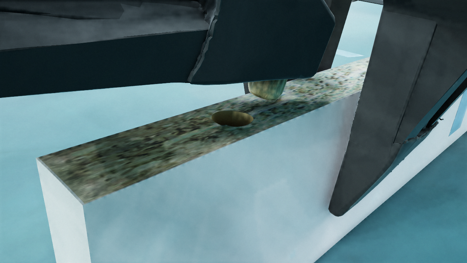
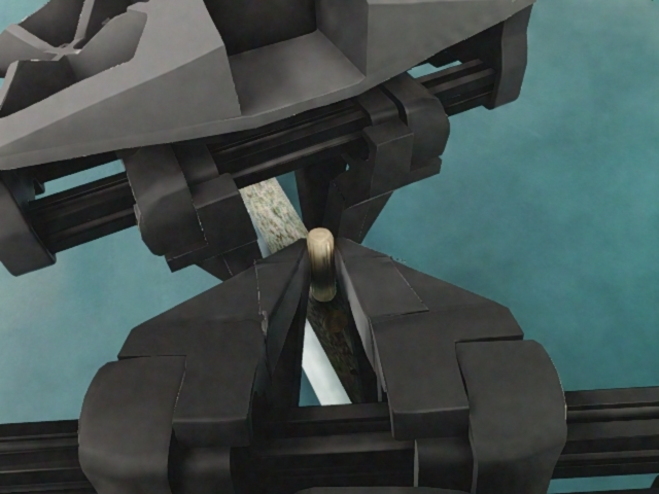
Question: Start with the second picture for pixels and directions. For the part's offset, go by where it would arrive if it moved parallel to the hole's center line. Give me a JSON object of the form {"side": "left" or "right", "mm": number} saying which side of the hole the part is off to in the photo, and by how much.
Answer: {"side": "left", "mm": 3.2}
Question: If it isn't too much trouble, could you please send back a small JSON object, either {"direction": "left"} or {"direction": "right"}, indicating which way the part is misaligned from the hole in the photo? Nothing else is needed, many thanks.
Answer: {"direction": "left"}
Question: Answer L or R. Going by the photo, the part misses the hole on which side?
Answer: L
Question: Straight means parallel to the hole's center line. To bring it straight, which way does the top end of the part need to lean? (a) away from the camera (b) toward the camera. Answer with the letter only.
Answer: b
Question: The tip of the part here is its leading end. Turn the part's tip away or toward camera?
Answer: away
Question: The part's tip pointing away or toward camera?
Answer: toward
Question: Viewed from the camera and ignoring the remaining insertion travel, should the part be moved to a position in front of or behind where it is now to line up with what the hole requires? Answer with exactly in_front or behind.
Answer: in_front
